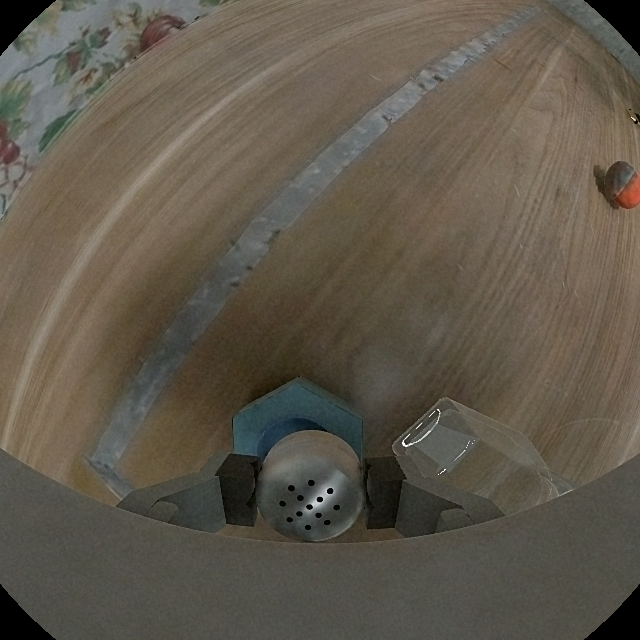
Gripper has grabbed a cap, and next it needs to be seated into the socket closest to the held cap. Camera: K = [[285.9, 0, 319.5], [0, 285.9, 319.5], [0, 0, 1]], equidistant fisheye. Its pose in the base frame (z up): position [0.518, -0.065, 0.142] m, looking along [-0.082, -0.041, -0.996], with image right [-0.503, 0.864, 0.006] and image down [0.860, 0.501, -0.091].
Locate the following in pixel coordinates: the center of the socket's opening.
(296, 455)

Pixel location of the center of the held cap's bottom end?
(312, 476)

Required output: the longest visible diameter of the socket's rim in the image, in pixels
81 px

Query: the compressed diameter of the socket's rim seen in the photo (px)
72 px

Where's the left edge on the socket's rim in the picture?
(256, 449)

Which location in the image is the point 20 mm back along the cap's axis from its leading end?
(309, 502)

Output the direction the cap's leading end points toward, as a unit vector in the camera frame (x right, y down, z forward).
[0.00, 0.16, 0.99]

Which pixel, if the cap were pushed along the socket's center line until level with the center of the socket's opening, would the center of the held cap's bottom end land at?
(313, 450)

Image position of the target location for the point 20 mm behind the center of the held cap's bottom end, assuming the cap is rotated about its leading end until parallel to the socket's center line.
(310, 506)

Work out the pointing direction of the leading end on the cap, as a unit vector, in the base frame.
[0.05, 0.04, -1.00]

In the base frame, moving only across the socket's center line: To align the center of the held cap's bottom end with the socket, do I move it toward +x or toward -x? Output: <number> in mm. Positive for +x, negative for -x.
5.6

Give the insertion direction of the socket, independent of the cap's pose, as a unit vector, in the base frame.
[0.00, 0.00, -1.00]

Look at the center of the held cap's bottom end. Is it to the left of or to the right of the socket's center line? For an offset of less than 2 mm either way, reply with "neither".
Right

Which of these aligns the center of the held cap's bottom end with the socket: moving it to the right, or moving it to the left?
Left

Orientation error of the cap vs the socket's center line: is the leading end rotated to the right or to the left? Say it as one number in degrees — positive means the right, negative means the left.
1

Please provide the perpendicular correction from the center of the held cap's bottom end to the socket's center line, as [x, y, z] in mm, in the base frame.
[5.6, -4.7, 0.0]

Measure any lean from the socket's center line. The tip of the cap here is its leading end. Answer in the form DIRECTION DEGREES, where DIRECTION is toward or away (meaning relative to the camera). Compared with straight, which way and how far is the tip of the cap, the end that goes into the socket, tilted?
away 4

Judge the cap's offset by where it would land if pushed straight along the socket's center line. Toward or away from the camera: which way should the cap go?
Away from the camera

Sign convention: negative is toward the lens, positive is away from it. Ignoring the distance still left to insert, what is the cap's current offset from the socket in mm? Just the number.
-3.3

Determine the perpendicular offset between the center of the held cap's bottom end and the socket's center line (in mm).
7.3 mm
